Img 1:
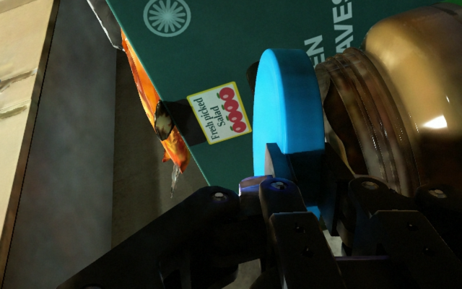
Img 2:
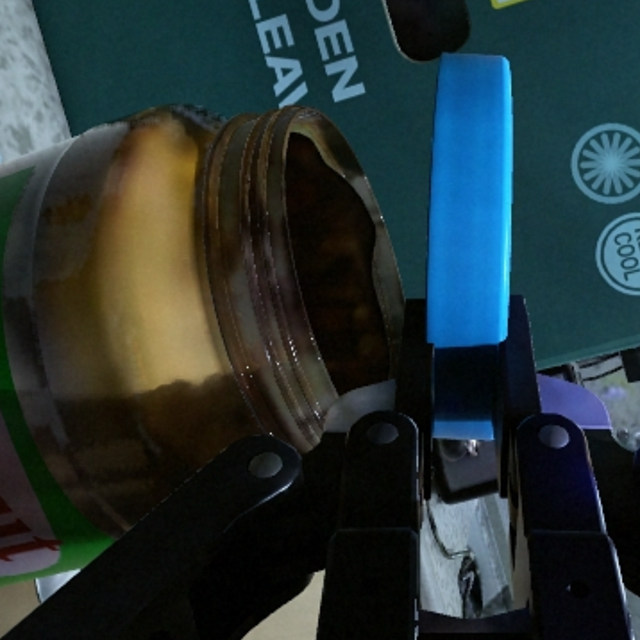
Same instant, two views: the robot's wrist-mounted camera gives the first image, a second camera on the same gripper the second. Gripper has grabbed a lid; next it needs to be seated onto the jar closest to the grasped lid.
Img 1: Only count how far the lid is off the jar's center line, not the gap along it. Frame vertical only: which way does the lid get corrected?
Toward the bottom

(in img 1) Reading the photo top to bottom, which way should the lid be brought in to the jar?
Toward the bottom

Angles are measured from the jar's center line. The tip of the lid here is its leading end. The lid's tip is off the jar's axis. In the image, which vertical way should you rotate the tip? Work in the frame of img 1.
Up

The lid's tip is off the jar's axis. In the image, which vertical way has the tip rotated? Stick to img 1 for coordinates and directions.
Down

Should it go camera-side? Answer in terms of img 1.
Yes.

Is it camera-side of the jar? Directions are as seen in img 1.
No.

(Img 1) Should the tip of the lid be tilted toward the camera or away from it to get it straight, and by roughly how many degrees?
Toward the camera, 10°
